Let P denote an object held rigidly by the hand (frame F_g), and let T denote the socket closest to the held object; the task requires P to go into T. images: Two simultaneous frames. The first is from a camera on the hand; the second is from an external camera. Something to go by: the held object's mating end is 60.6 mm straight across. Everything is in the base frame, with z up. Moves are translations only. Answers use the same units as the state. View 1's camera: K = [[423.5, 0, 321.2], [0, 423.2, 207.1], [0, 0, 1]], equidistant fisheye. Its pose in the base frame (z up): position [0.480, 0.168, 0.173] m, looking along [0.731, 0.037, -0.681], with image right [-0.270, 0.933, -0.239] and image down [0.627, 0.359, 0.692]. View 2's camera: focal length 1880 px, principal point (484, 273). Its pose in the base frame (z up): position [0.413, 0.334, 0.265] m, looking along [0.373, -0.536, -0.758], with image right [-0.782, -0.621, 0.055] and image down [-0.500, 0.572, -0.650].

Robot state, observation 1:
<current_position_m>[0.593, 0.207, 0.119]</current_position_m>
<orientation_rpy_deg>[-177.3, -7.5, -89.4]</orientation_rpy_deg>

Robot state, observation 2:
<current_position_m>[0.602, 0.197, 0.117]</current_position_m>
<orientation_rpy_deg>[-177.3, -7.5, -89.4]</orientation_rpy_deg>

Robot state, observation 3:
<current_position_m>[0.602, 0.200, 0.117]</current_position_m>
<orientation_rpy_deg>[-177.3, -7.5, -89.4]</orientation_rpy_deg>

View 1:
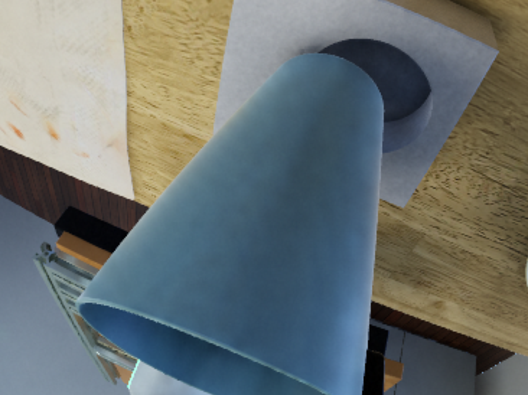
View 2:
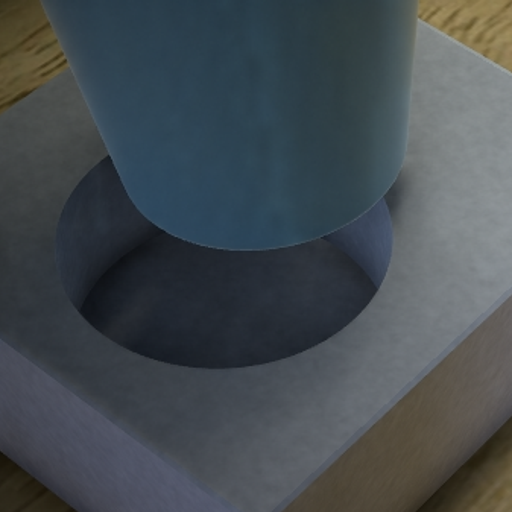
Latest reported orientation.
[-177.3, -7.5, -89.4]
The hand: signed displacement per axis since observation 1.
[0.009, -0.007, -0.002]
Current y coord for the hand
0.200 m
